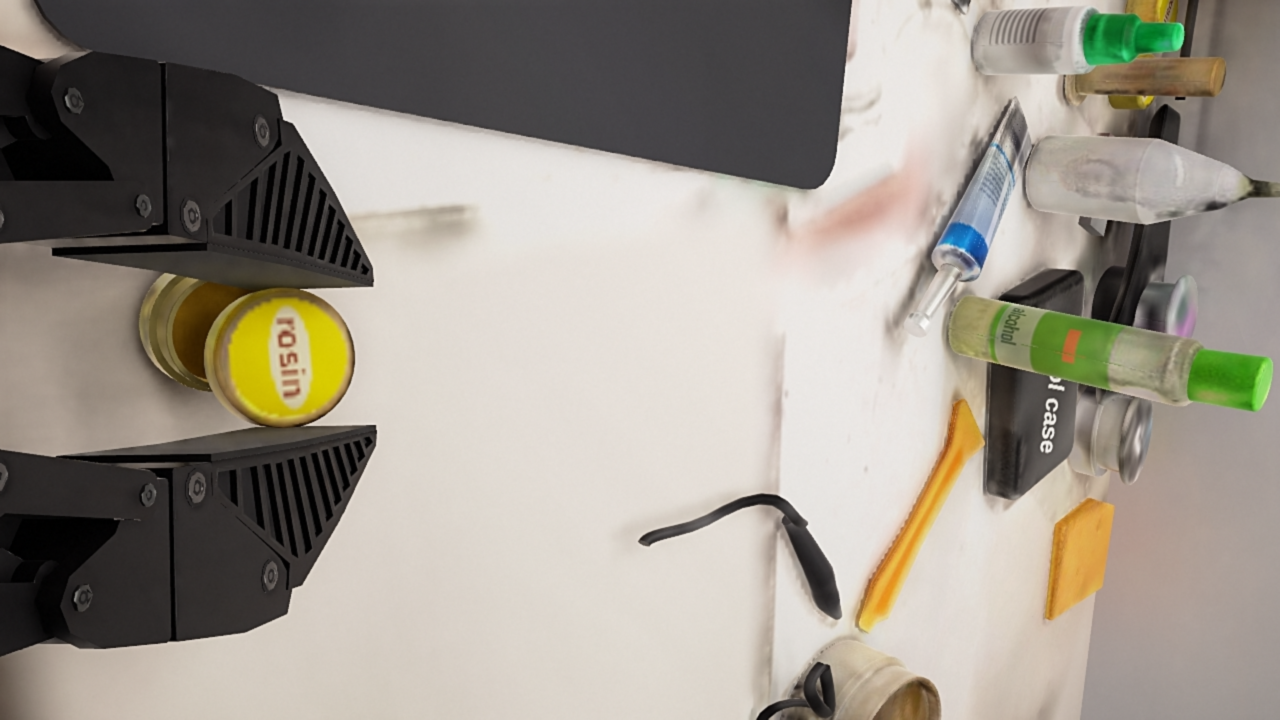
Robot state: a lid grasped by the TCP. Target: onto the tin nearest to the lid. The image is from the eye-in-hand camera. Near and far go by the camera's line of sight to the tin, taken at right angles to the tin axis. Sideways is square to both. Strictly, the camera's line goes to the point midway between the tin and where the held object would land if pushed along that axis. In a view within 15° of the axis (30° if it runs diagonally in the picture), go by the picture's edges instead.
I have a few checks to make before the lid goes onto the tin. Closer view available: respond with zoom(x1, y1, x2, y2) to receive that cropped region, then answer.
zoom(150, 170, 460, 480)
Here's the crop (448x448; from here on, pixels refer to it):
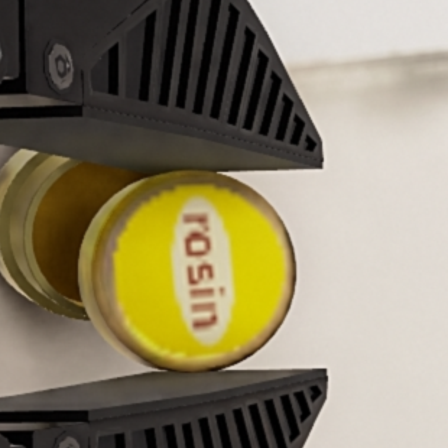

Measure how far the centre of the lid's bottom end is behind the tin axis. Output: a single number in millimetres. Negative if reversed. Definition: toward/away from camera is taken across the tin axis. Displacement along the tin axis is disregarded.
7.2

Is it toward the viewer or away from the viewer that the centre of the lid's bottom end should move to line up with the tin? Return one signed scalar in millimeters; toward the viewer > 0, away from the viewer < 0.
7.2

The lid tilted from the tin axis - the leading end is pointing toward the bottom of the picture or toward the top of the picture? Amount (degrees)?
9° down

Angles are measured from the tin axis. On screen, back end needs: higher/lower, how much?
Lower, 9°

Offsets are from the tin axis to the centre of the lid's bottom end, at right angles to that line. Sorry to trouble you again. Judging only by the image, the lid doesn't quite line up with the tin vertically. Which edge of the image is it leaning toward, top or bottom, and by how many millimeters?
Bottom, 1.0 mm

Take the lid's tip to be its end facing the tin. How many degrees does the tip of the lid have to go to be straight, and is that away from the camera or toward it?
9°, toward the camera

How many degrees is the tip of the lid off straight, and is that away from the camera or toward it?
9°, away from the camera
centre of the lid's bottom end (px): [183, 272]
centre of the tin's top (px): [116, 233]
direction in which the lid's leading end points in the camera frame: [-0.64, 0.02, 0.77]
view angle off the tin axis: 22°

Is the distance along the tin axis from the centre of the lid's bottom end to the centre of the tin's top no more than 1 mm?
no
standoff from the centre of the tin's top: 10.8 mm
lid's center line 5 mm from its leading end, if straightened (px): [196, 278]
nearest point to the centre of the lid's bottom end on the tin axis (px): [143, 246]
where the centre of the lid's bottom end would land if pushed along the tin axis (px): [155, 259]
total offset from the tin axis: 7.3 mm
